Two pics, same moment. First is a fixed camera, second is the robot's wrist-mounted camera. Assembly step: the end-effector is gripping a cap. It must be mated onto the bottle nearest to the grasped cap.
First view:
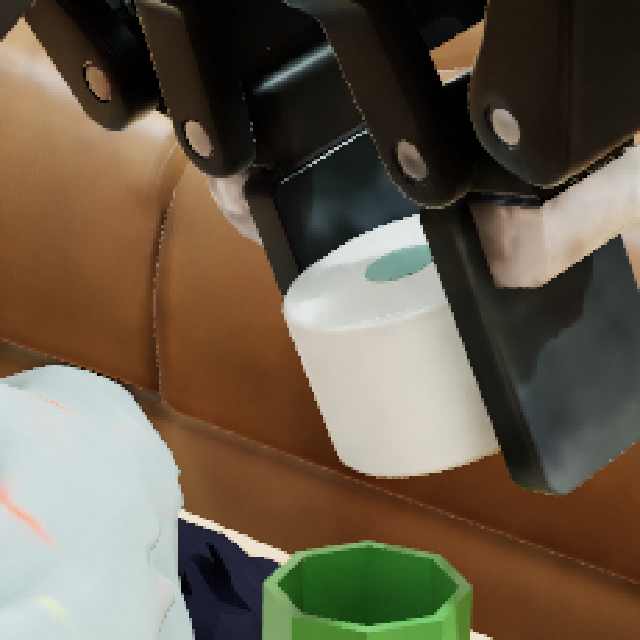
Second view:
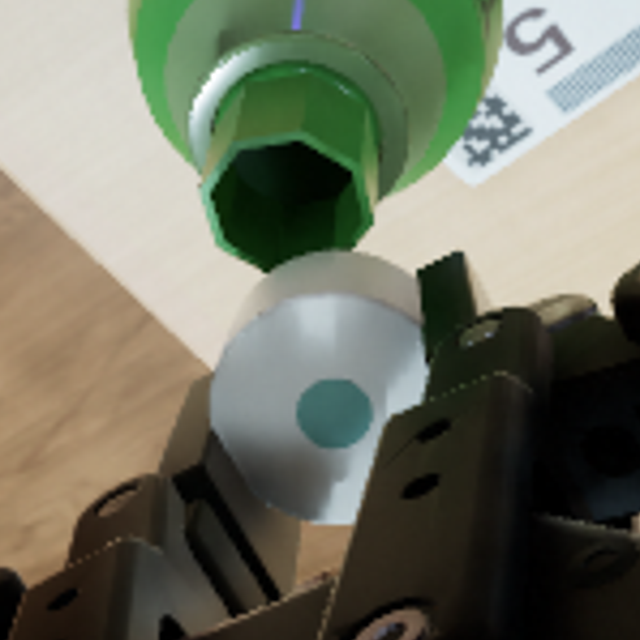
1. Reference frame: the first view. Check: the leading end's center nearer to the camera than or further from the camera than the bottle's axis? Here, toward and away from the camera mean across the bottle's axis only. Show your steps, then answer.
The first view: leading end at (455, 413), bottle at (368, 585)
The second view: leading end at (340, 356), bottle at (286, 207)
Let g be the gap along the axis, d the offset away from the first view's camera, and s the offset to the right in the first view
s ≈ 9.8 mm
In the first view it looks 20.7 mm out along the axis: 0.9 g + 0.44 d - 0.01 s = 20.7
In the second view it looks 10.0 mm across the axis (right is positive): 1.0 d - 0.06 s = 10.0
Solving: g = 17.9 mm, d = 10.6 mm
=> further
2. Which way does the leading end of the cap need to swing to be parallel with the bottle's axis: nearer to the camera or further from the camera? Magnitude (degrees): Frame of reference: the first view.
nearer, 4°
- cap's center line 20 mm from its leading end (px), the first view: (402, 268)
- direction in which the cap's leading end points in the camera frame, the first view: [0.31, 0.87, 0.38]
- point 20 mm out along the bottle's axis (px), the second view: (273, 293)
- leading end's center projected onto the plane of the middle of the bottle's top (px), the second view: (346, 277)
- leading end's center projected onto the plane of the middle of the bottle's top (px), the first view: (450, 549)
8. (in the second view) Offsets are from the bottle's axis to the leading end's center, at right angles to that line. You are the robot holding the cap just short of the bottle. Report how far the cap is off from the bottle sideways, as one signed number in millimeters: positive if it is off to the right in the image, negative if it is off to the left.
+9.5 mm
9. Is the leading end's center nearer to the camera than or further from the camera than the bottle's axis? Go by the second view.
further
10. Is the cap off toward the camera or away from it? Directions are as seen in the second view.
away
